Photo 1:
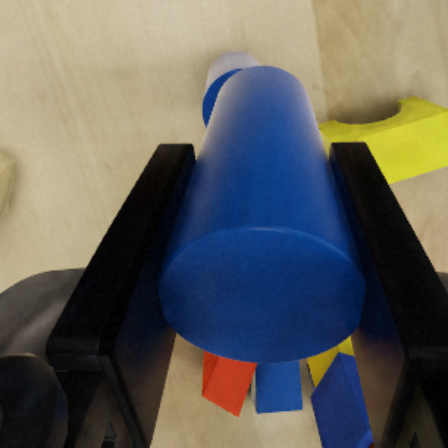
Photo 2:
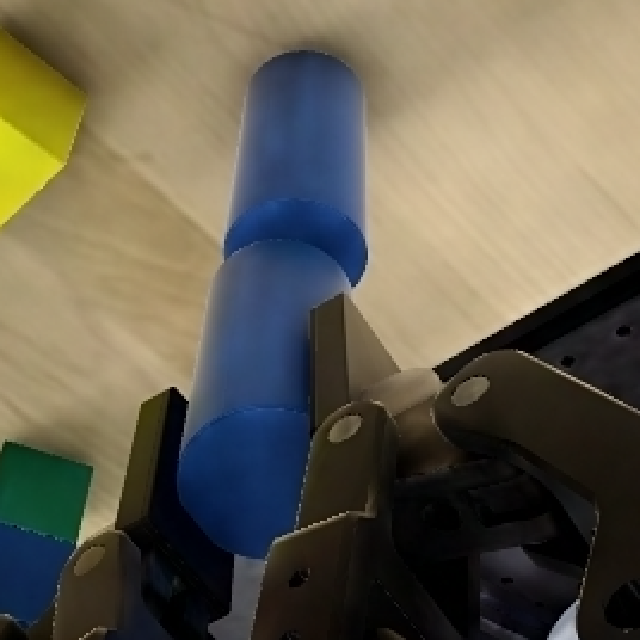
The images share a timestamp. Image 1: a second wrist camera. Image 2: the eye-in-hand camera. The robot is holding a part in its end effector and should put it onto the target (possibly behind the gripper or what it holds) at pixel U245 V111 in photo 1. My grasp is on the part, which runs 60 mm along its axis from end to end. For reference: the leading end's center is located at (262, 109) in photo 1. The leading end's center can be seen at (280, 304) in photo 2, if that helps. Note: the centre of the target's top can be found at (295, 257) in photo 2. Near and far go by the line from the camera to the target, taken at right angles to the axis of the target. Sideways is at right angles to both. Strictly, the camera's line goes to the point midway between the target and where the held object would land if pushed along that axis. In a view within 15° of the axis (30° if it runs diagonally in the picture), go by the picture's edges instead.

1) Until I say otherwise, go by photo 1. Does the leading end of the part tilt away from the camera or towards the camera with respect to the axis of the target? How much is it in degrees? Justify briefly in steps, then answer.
Leading end at (262, 109)
50 mm back along its center line: (261, 246)
If it were straight, that would be at (307, 198)
The difference has a component of 33.4 px away from the camera
At about 5.32 px/mm, that's 33.4 / 5.32 = 6.3 mm
Its back end leans asin(6.3 / 50) = 7° that way, so its leading end points towards the camera
Final answer: towards, 7°

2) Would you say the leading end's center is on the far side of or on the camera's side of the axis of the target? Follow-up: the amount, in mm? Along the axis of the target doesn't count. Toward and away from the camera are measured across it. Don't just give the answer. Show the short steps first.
Photo 1: leading end at (262, 109), target at (245, 111)
Photo 2: leading end at (280, 304), target at (295, 257)
Let g be the gap along the axis, d the offset away from photo 1's camera, and s the offset to the right in photo 1
s ≈ 5.6 mm
In photo 1 it looks 1.0 mm out along the axis: 0.3 g + 0.95 d - 0.08 s = 1.0
In photo 2 it looks 9.6 mm out along the axis: 0.63 g - 0.45 d + 0.63 s = 9.6
Solving: g = 8.8 mm, d = -1.2 mm
Final answer: camera's side, 1.2 mm

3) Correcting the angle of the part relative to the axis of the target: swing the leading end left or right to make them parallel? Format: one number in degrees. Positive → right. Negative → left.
-11

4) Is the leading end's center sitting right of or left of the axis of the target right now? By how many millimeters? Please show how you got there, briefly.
Leading end at (262, 109), target at (245, 111)
Gap along the axis ≈ 8.9 mm
Pushed straight on, it lands at (259, 102)
Its miss has a component of 16.2 px right
Scale that way ≈ 2.92 px/mm
Offset = 16.2 / 2.92 = 5.5 mm
Final answer: right, 5.5 mm
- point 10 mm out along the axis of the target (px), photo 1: (248, 120)
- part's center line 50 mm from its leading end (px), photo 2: (273, 450)
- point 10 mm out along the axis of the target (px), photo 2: (293, 289)
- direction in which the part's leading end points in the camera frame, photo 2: [0.02, -0.42, 0.91]
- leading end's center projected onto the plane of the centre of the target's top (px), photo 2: (282, 276)

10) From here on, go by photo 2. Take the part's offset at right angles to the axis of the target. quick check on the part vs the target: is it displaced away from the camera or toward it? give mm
away from the camera, 5.2 mm

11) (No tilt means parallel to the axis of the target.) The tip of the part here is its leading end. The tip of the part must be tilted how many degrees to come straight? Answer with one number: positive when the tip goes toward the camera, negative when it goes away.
+14°

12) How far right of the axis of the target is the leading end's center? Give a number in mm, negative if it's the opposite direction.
-2.2
